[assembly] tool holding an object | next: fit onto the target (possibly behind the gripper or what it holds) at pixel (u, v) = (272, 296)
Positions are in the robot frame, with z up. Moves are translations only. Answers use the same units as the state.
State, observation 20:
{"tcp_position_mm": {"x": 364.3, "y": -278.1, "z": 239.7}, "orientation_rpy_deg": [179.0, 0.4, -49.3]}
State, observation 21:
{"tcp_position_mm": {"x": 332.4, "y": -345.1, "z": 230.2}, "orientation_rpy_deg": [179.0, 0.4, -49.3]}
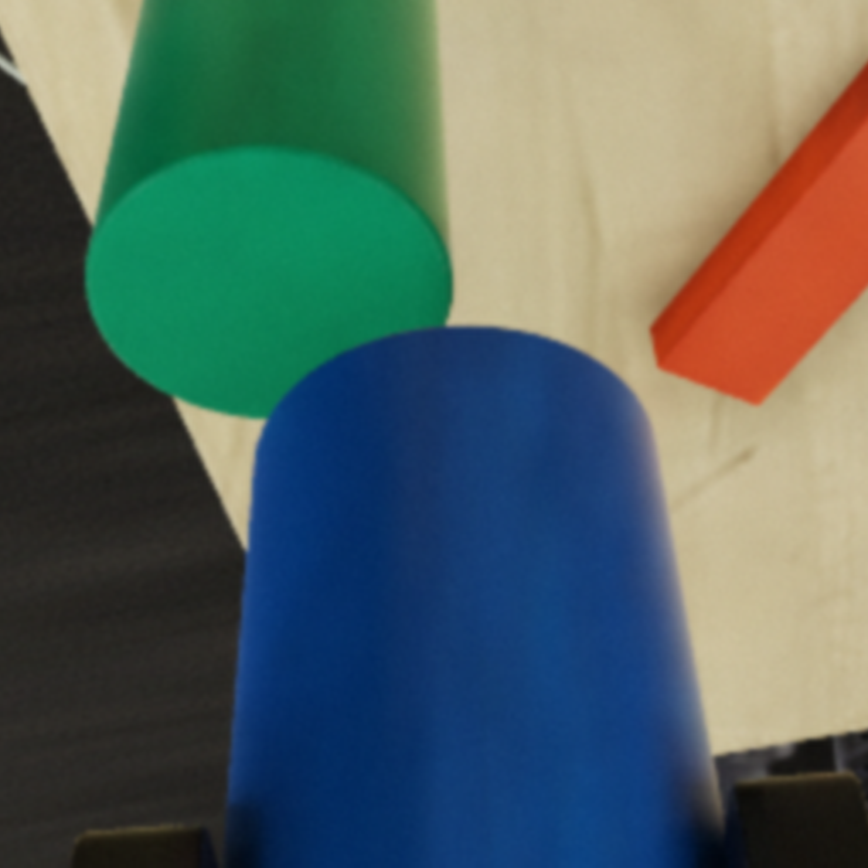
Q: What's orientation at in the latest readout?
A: [179.0, 0.4, -49.3]
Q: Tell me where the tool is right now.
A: {"x": 332.4, "y": -345.1, "z": 230.2}
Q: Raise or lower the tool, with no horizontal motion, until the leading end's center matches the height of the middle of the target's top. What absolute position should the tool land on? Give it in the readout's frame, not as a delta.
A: {"x": 332.4, "y": -345.1, "z": 212.2}
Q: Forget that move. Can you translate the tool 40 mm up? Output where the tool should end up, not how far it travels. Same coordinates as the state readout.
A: {"x": 332.4, "y": -345.1, "z": 270.2}
